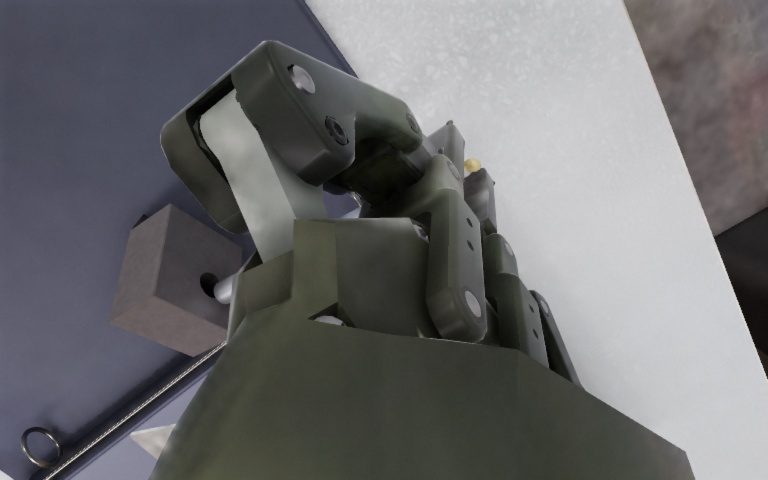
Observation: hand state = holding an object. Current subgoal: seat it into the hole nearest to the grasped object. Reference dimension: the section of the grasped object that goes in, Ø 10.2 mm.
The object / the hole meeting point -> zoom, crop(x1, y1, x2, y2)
crop(170, 230, 270, 330)
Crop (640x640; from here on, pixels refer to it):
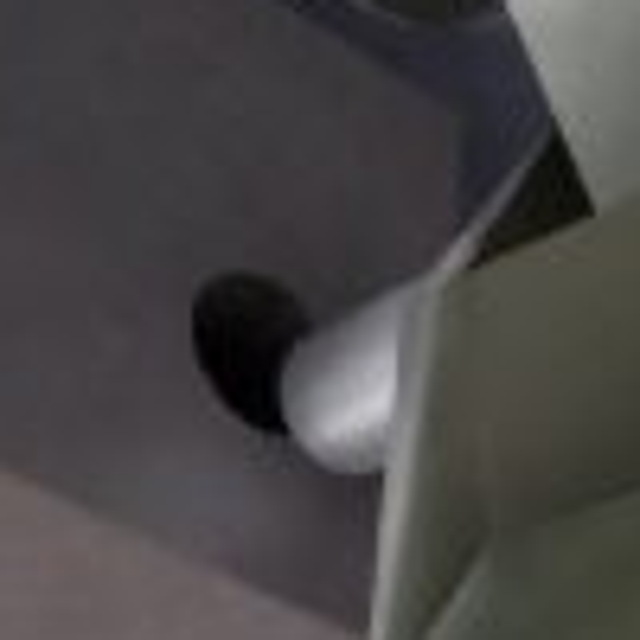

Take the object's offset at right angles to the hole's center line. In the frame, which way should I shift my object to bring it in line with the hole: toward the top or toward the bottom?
top

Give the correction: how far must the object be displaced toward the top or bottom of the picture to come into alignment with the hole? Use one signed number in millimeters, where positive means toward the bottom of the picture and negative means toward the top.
-5.6 mm

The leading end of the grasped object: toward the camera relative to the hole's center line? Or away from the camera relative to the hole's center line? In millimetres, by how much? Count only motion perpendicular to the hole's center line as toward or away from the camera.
away, 0.8 mm

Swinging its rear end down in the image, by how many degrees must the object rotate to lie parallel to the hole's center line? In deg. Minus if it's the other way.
-1

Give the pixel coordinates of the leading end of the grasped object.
(334, 407)

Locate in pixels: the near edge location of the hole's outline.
(208, 382)

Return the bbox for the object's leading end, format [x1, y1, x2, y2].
[273, 337, 394, 477]

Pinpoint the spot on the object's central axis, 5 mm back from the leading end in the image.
(381, 382)

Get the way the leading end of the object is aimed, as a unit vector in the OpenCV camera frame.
[-0.79, 0.38, 0.48]

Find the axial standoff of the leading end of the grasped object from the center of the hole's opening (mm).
2.2 mm

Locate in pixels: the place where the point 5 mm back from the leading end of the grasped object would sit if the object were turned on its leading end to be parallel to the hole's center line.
(385, 378)

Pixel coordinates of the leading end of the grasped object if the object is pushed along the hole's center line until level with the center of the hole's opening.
(311, 419)
